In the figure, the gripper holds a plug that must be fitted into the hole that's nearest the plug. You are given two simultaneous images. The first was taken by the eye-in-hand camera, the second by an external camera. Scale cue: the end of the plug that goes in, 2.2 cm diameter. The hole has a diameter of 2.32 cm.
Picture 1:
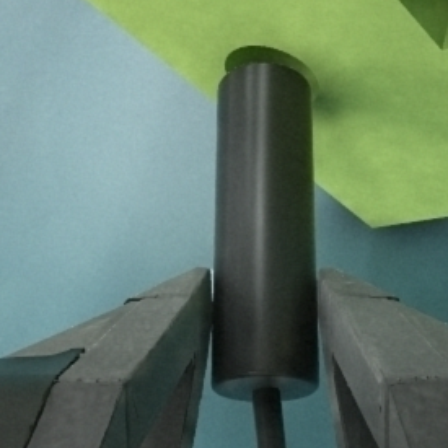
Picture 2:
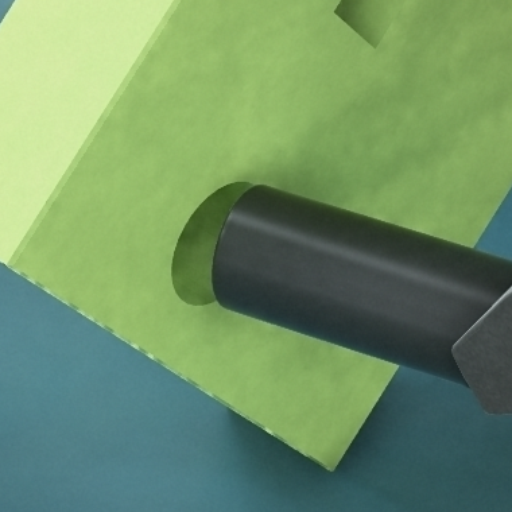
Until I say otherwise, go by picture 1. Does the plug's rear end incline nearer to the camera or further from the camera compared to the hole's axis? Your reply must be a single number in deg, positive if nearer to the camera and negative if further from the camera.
5

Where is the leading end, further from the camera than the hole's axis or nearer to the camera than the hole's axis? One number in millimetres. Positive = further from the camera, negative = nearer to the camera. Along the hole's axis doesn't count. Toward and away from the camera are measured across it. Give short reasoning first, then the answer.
Picture 1: leading end at [264, 90], hole at [271, 78]
Picture 2: leading end at [241, 245], hole at [220, 243]
Let g be the gap along the axis, d the offset away from picture 1's camera, and s the offset to the right in picture 1
s ≈ -0.7 mm
In picture 1 it looks 3.1 mm out along the axis: 0.83 g + 0.55 d = 3.1
In picture 2 it looks -1.6 mm across the axis (down is positive): 0.84 d - 0.55 s = -1.6
Solving: g = 5.3 mm, d = -2.4 mm
So: -2.4

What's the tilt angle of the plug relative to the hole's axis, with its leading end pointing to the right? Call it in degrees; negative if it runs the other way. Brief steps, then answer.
Leading end at [264, 90]
50 mm back along its center line: [265, 289]
If it were straight, that would be at [204, 284]
The difference has a component of 59.5 px to the right
At about 4.72 px/mm, that's 59.5 / 4.72 = 12.6 mm
Its rear end leans asin(12.6 / 50) = 15° that way, so its leading end points to the left
So: -15
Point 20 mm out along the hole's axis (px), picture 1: [249, 150]
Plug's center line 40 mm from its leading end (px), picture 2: [454, 312]
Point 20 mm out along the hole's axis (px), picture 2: [305, 294]
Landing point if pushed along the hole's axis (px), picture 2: [219, 232]
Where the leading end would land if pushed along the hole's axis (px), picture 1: [270, 72]

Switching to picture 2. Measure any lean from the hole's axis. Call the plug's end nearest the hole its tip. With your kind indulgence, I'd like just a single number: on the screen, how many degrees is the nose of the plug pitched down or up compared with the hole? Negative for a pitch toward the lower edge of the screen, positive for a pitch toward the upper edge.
-12°
